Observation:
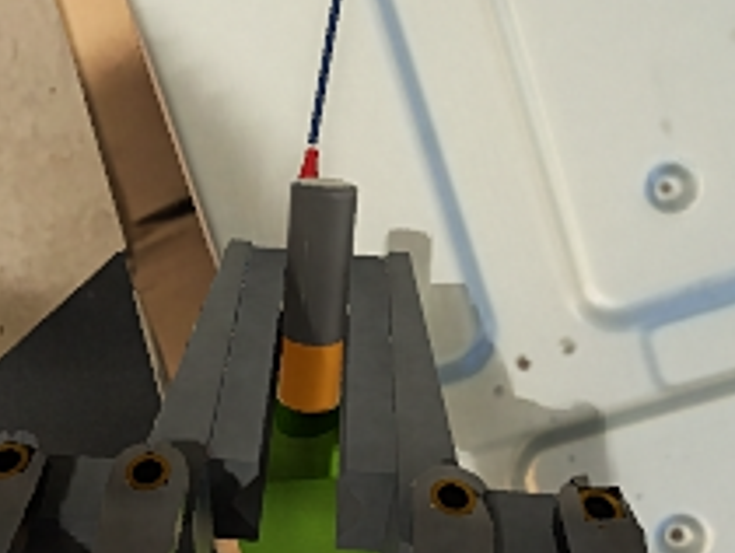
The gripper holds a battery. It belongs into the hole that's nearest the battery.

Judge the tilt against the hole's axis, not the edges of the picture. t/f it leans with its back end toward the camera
false
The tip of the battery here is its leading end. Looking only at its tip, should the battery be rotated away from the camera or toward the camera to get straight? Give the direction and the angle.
Away from the camera, 13°
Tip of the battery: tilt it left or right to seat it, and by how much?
Right by 14°
